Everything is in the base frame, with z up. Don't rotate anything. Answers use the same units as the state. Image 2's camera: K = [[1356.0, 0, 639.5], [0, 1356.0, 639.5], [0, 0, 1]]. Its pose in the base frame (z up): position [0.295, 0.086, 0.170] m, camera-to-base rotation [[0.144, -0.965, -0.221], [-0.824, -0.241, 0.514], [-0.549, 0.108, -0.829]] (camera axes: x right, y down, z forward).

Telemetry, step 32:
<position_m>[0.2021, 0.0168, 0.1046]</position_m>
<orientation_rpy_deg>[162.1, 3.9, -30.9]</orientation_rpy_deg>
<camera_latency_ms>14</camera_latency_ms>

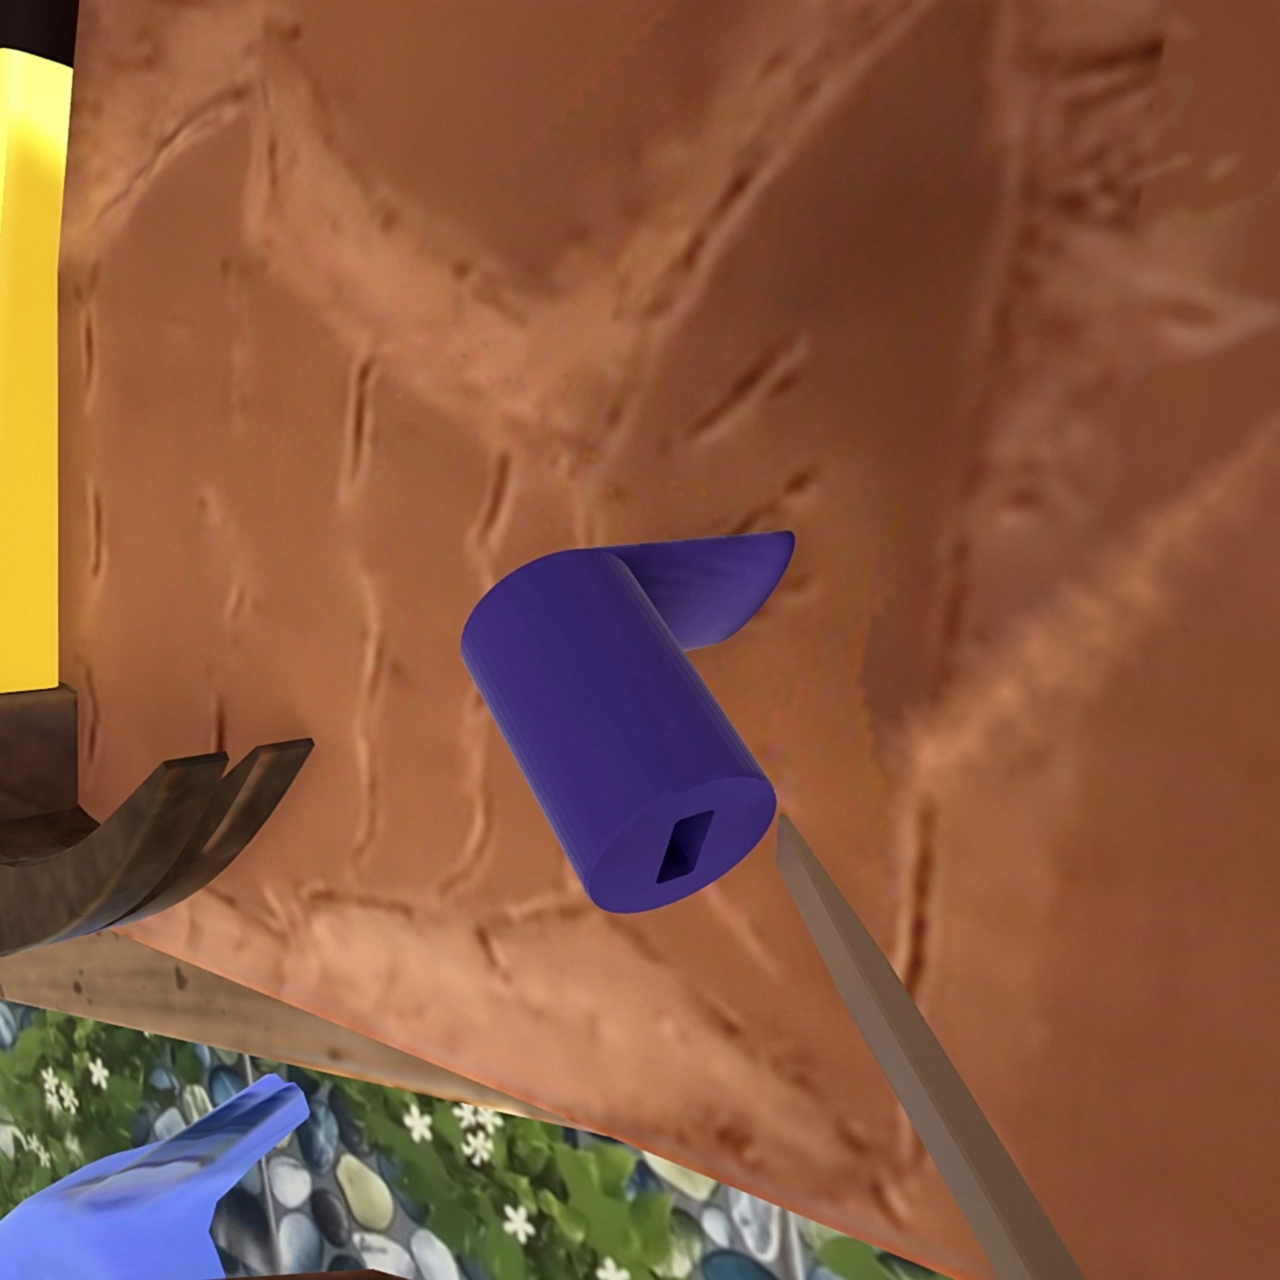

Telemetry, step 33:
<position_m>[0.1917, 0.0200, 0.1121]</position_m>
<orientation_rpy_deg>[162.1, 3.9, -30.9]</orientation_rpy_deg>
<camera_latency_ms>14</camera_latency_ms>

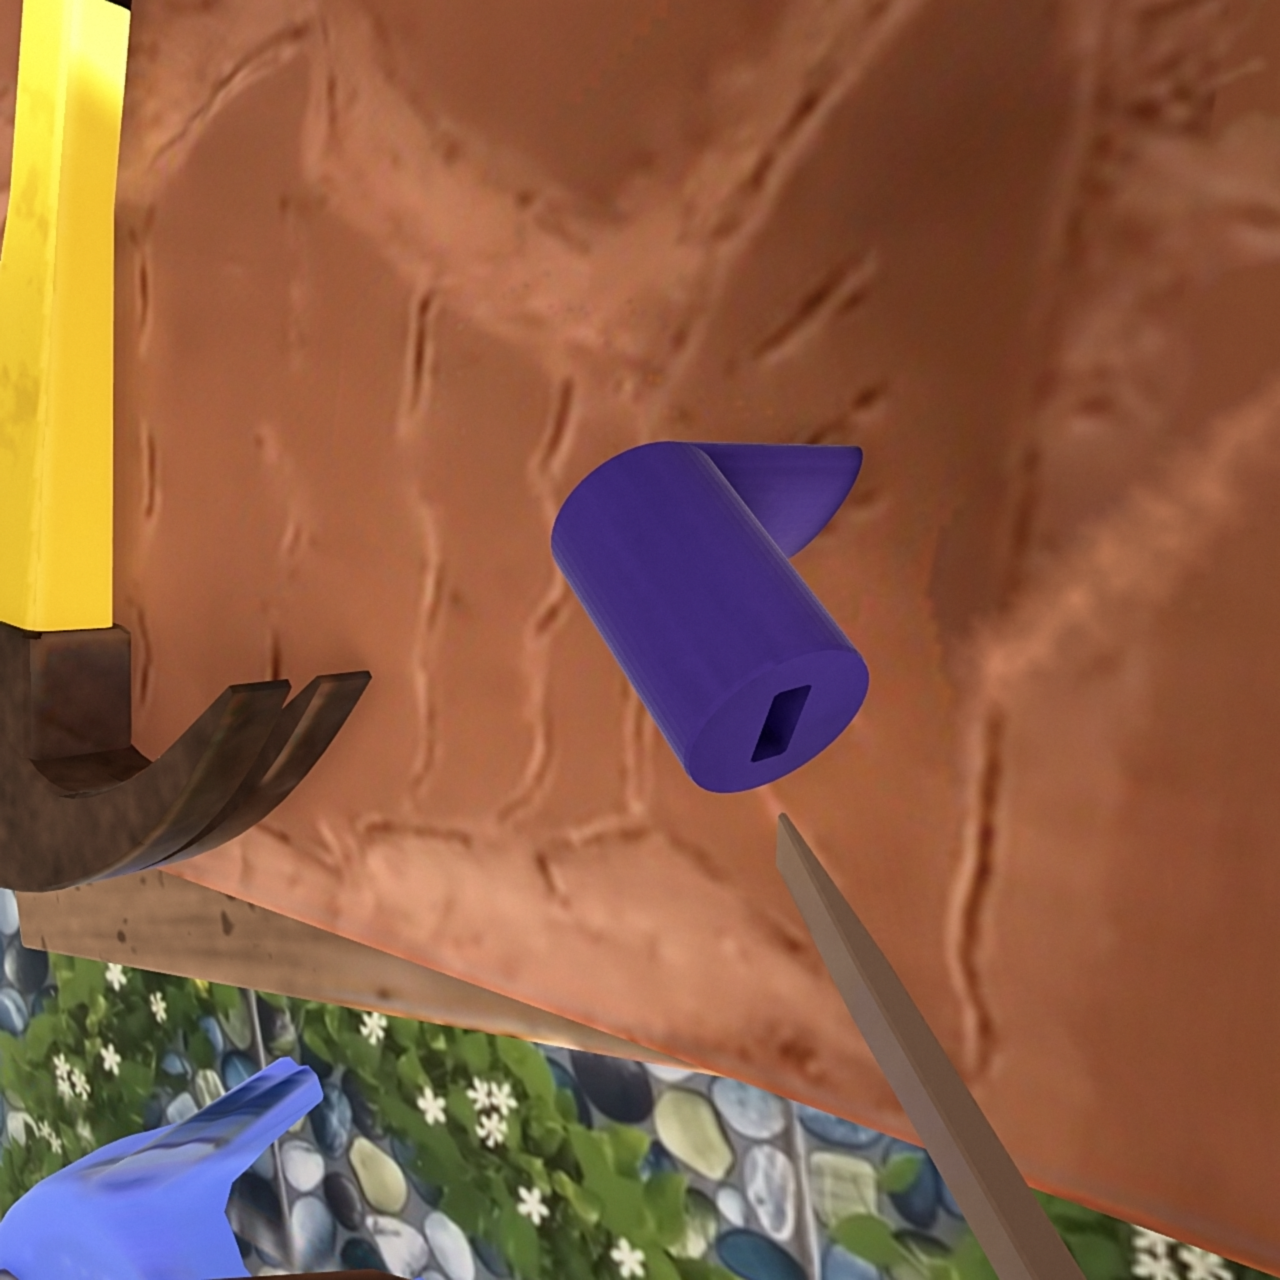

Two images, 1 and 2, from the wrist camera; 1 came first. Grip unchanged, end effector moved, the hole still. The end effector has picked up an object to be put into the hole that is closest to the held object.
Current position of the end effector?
[0.1917, 0.0200, 0.1121]
